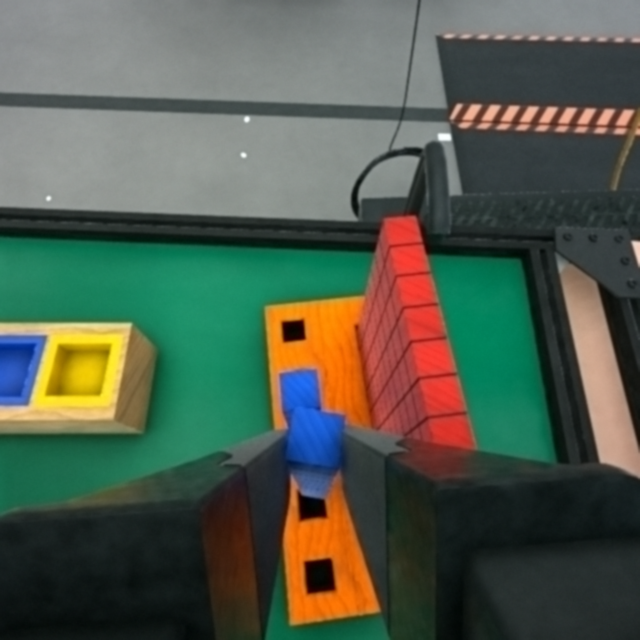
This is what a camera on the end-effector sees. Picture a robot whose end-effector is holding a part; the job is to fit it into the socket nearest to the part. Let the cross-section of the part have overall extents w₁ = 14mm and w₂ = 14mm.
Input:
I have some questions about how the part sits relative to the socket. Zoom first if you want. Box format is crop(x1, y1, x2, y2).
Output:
crop(260, 450, 370, 560)
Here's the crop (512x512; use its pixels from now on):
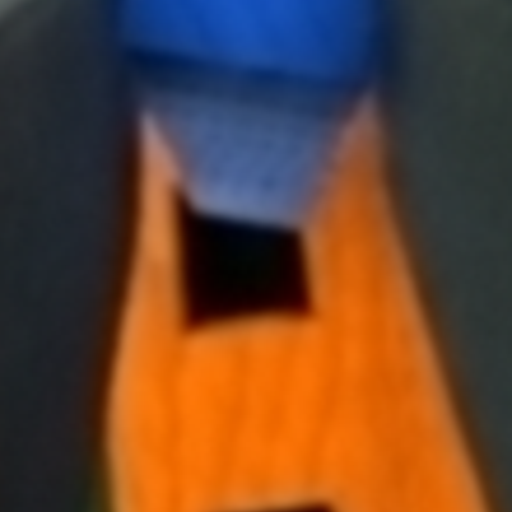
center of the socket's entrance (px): [242, 249]
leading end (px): [260, 157]
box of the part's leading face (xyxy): [192, 86, 327, 230]
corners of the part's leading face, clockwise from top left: [212, 86], [327, 105], [309, 230], [192, 209]
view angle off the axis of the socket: 1°
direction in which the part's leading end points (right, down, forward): [-0.01, 0.44, 0.90]

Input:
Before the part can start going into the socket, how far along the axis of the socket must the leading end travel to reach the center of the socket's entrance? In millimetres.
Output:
Unclear when looking along the axis: probably 5 to 32 mm. A look from the side would settle it.
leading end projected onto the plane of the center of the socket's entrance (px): [260, 162]

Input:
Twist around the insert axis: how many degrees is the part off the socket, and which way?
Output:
16°, clockwise

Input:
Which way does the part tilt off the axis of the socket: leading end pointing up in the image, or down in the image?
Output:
down

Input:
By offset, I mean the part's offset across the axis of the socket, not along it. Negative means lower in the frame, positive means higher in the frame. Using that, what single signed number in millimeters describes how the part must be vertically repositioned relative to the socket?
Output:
-10.0 mm

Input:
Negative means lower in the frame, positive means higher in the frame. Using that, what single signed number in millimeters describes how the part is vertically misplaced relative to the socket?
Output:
+10.0 mm
